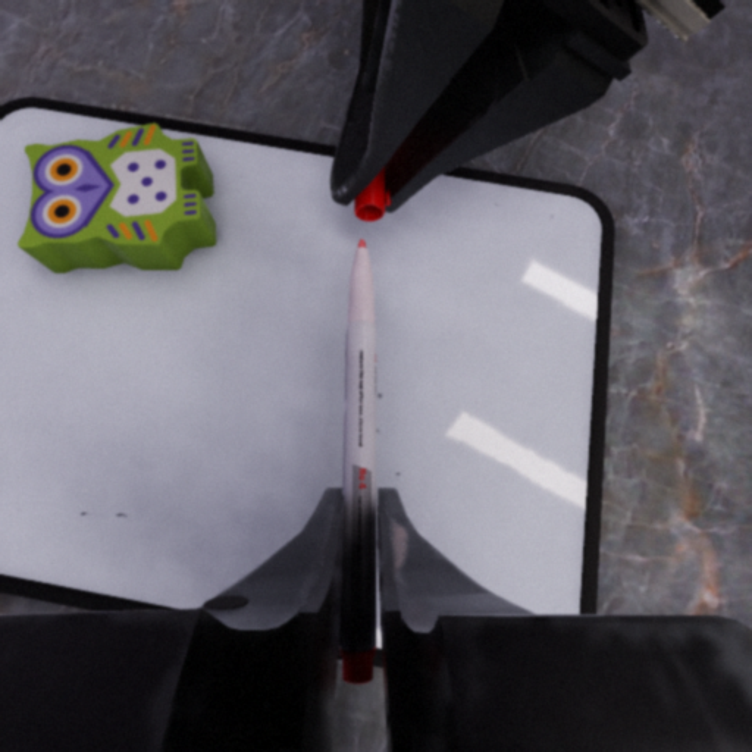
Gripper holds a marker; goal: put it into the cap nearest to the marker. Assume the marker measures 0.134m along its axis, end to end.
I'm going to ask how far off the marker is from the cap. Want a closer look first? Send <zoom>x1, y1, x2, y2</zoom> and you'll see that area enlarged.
<zoom>270, 150, 430, 310</zoom>
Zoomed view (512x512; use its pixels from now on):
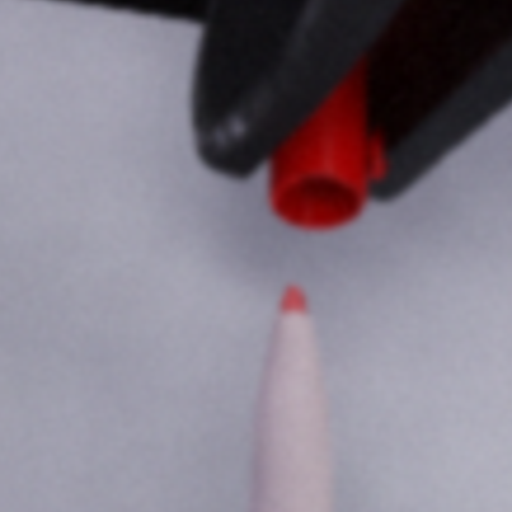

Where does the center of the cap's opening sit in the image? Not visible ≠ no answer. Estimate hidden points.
[318, 202]

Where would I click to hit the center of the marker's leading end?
[293, 287]

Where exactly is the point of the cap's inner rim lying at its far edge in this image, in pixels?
[317, 225]

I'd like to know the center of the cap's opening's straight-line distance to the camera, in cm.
16.9 cm

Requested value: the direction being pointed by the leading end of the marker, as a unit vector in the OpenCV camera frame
[0.00, -0.96, 0.29]

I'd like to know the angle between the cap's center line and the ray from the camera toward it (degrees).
56

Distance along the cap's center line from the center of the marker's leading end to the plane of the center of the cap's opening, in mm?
8.2 mm

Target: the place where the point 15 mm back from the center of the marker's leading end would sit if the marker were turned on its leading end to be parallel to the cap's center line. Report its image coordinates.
[293, 414]

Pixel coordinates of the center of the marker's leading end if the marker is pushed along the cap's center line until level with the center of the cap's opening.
[293, 221]

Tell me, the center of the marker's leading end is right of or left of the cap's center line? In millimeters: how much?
2.6 mm left

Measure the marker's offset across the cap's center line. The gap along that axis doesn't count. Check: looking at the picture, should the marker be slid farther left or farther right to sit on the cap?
Farther right

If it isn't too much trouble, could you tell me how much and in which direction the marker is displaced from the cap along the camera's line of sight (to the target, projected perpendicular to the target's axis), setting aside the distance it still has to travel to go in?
3.6 mm away from the camera

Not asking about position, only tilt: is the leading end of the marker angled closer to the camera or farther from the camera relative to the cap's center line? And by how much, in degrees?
2° farther

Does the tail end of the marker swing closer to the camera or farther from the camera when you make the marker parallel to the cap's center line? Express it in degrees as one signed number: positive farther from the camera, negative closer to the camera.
2

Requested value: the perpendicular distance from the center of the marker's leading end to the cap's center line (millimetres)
4.4
